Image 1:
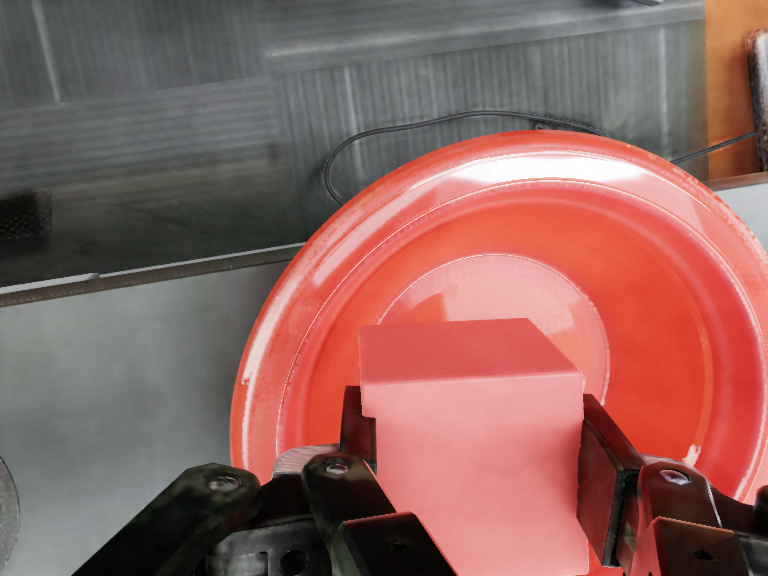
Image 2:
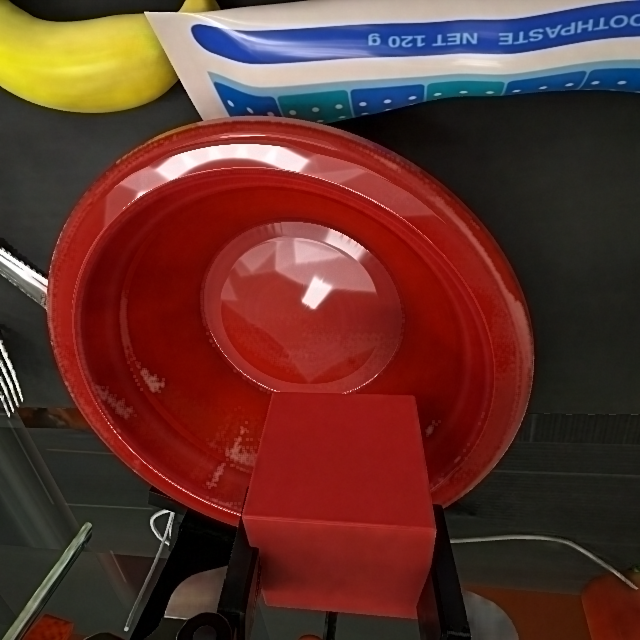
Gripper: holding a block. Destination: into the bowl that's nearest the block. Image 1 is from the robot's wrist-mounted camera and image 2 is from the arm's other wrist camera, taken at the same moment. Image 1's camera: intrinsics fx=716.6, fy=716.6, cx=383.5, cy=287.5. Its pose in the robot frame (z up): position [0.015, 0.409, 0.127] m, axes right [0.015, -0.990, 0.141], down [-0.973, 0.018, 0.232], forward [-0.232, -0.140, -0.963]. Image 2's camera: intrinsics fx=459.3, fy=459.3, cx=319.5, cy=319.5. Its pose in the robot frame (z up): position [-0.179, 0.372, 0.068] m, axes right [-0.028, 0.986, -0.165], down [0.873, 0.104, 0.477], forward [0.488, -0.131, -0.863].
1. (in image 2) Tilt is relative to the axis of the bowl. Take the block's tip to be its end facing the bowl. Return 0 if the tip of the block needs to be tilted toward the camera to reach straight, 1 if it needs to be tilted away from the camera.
1
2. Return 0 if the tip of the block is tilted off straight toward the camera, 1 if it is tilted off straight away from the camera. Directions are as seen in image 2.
0
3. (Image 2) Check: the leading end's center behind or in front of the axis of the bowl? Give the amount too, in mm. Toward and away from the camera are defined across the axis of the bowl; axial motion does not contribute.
behind, 9 mm
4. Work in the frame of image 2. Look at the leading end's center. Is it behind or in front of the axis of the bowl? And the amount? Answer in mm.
behind, 9 mm
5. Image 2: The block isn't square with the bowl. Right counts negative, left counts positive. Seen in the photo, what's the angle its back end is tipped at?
-6°
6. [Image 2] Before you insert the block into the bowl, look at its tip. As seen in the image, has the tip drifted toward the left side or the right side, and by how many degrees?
The left side, 6 degrees
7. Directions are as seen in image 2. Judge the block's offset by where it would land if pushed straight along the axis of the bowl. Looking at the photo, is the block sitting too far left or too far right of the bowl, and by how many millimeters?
Too far right, 31 mm
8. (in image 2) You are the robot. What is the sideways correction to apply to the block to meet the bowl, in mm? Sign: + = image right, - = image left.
-31 mm
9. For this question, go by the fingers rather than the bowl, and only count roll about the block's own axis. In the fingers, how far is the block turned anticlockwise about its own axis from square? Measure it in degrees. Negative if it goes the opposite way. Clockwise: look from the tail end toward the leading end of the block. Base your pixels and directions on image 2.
5
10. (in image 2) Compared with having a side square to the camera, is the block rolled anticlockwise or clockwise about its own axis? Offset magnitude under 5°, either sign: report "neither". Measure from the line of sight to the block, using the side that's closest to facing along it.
neither
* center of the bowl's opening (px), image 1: [534, 437]
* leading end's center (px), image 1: [448, 402]
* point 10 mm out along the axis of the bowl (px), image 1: [546, 452]
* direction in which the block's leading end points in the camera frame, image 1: [-0.04, -0.16, 0.99]
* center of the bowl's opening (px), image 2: [271, 384]
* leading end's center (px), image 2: [345, 441]
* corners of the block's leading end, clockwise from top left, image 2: [272, 390], [419, 393], [408, 485], [282, 480]
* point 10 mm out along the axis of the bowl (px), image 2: [264, 402]
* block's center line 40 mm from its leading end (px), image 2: [341, 549]
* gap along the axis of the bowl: 7 mm
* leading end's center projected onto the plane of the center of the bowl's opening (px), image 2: [347, 427]
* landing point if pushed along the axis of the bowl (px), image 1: [442, 392]
